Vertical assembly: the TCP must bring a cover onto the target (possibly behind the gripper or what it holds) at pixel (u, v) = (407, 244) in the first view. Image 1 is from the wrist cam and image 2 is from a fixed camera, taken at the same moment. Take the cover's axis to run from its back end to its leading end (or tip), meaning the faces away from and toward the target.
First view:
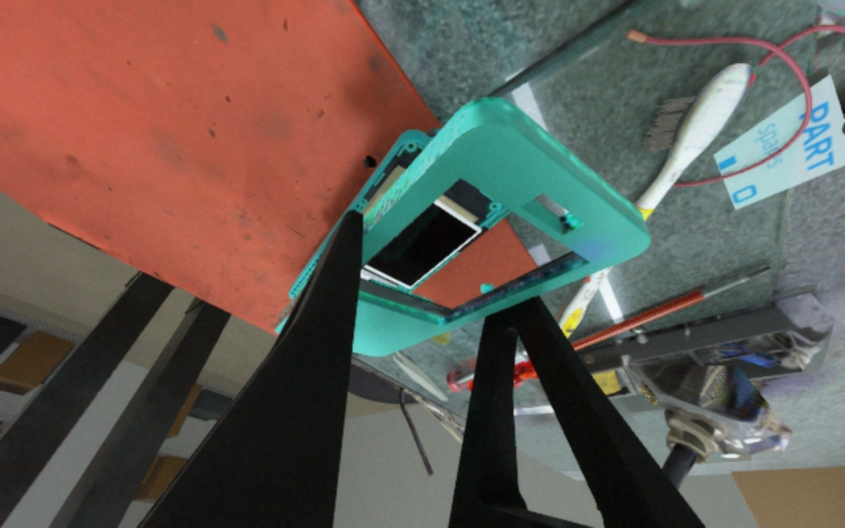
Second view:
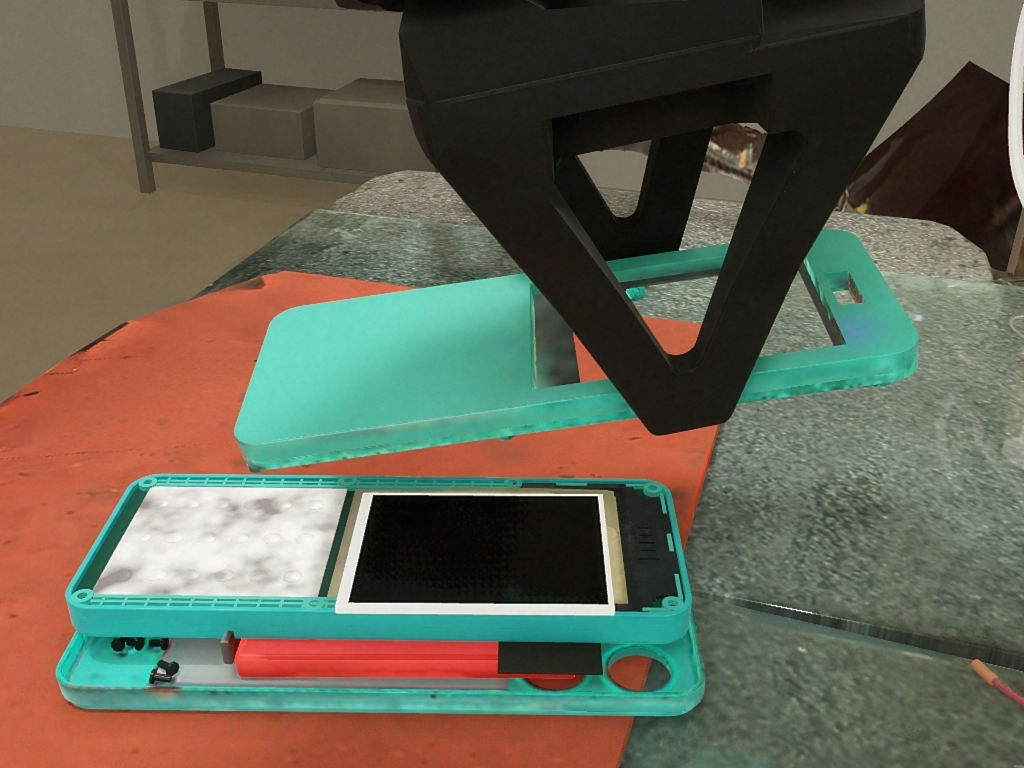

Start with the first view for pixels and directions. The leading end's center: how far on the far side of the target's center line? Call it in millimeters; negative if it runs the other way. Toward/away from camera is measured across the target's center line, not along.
-19.3

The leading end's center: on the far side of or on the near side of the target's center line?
near side

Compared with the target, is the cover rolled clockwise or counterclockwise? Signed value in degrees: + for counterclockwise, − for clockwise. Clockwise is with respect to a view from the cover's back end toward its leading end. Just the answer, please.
1.5

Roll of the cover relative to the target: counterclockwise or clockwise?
counterclockwise

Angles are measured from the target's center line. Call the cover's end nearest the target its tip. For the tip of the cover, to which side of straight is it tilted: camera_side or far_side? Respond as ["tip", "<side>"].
["tip", "camera_side"]
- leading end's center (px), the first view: (399, 281)
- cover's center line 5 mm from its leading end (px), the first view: (397, 295)
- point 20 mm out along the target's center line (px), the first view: (403, 278)
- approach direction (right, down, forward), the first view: [0.05, -0.74, 0.67]
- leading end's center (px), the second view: (558, 363)
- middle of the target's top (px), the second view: (478, 545)
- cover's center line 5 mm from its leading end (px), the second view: (555, 342)
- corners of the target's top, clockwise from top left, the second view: (361, 490), (604, 492), (616, 609), (332, 606)
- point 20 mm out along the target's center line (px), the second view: (477, 462)
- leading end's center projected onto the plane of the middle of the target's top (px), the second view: (555, 516)
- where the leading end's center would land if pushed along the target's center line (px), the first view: (408, 211)

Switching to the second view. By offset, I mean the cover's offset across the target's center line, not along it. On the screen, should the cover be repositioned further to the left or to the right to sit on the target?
It should be repositioned further to the left.

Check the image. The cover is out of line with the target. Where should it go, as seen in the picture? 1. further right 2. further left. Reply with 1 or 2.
2

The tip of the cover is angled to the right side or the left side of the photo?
It is angled to the right side.

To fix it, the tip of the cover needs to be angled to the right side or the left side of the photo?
It needs to be angled to the left side.

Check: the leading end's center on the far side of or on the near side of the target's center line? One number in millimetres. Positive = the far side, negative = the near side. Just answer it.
10.6

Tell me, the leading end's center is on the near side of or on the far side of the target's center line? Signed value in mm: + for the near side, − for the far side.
-10.6
